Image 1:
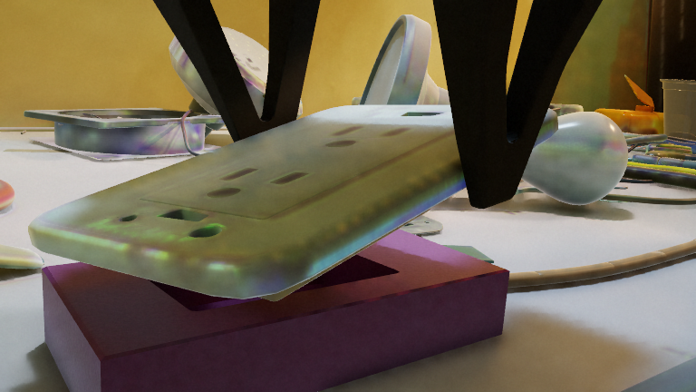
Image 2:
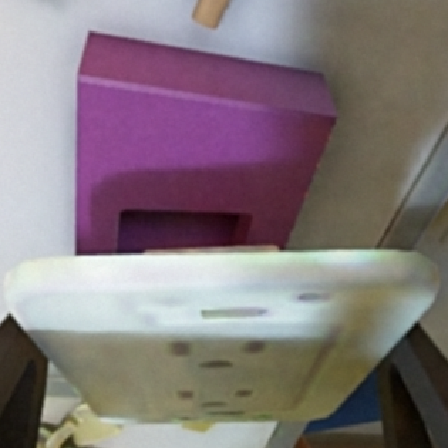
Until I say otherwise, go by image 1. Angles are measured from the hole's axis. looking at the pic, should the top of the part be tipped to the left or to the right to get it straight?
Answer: right
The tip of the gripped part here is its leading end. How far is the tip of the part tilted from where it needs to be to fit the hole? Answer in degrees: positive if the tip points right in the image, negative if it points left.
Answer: +13°
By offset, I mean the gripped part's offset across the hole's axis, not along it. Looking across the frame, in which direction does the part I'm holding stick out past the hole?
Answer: To the right.
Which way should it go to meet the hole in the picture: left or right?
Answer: Left
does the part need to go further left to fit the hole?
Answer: yes
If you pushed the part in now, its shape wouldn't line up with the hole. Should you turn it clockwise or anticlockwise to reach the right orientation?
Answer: Turn it clockwise.
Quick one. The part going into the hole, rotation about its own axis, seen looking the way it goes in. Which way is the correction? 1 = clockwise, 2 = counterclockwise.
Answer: 1
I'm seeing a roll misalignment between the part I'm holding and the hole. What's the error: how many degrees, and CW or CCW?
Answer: 11° CCW
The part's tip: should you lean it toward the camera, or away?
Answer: toward
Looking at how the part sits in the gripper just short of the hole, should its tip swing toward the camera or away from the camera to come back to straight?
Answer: Its tip should swing 7° toward the camera.
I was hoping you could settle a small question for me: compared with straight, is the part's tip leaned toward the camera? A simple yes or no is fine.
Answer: No
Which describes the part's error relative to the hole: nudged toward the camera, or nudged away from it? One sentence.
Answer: It's nudged toward the camera.
